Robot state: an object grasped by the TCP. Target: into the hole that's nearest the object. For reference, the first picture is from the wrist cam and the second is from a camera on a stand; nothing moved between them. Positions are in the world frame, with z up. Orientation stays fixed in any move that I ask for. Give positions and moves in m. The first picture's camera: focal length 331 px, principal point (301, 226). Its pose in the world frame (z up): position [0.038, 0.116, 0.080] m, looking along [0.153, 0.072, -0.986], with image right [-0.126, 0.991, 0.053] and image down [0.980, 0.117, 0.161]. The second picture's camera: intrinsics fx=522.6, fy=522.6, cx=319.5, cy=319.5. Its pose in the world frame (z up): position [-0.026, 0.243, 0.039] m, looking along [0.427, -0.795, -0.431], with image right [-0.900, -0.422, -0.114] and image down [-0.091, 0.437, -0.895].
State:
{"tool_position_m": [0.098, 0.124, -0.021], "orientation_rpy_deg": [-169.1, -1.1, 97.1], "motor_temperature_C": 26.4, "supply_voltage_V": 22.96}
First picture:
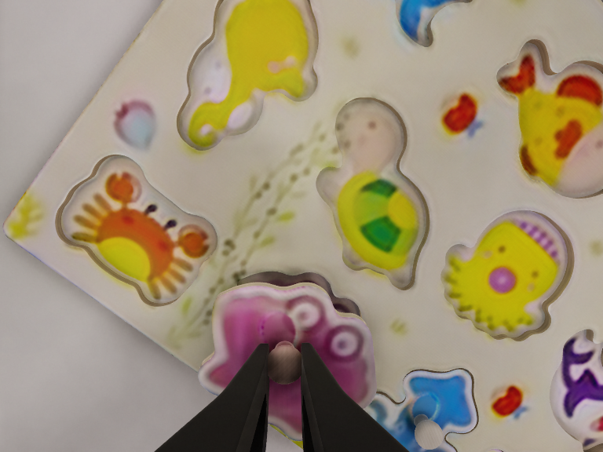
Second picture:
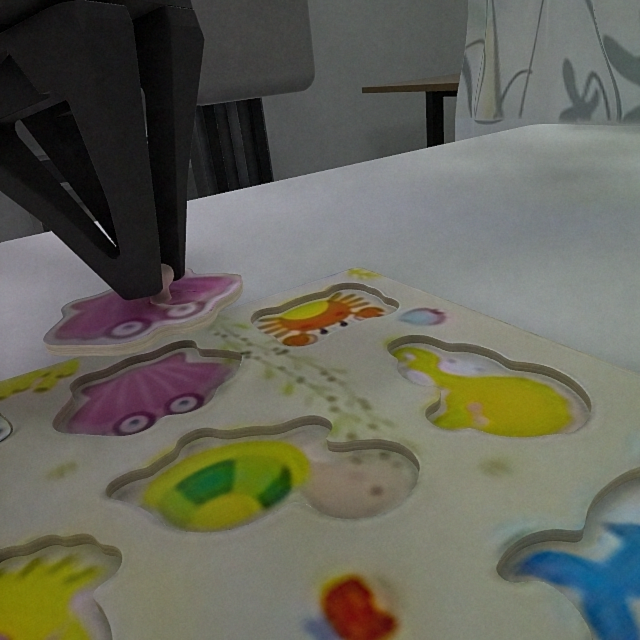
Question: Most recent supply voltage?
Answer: 22.96 V

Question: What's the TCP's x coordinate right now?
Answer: 0.098

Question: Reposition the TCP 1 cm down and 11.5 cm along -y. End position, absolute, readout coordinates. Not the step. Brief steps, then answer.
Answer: Now at [0.098, 0.124, -0.021]
Move by [0.000, -0.115, -0.010]
x: 0.098 + 0.000 = 0.098
y: 0.124 - 0.115 = 0.009
z: -0.021 - 0.010 = -0.031
=> [0.098, 0.009, -0.031]
